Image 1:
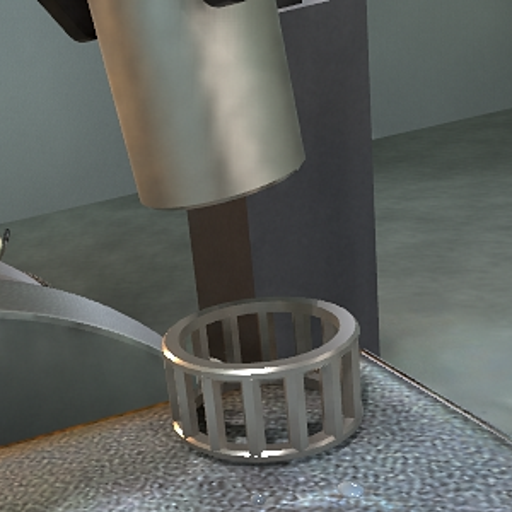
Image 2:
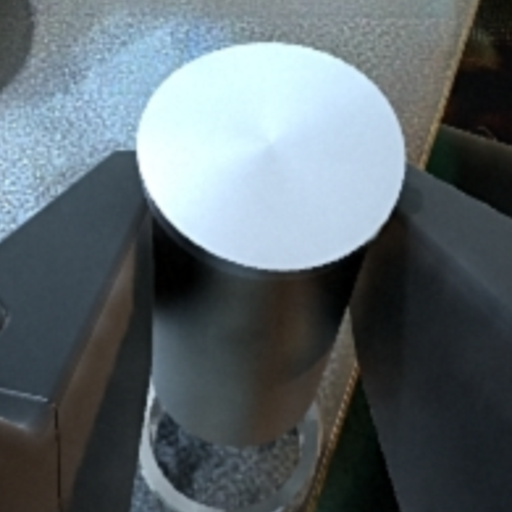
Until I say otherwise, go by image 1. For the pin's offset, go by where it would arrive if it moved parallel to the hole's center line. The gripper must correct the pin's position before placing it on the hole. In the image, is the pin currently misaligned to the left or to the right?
To the left
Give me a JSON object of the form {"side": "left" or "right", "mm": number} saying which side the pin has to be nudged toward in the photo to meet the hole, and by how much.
{"side": "right", "mm": 2.5}
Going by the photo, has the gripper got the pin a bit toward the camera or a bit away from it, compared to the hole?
A bit toward the camera, 0.8 mm.
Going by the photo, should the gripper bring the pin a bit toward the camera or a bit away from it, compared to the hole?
A bit away from the camera, 0.8 mm.
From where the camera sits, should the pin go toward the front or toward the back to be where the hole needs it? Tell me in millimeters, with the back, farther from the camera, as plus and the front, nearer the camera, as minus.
+0.8 mm
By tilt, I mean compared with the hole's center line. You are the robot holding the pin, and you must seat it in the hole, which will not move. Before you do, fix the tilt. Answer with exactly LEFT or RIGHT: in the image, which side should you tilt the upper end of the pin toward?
RIGHT
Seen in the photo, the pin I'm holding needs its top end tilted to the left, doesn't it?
No
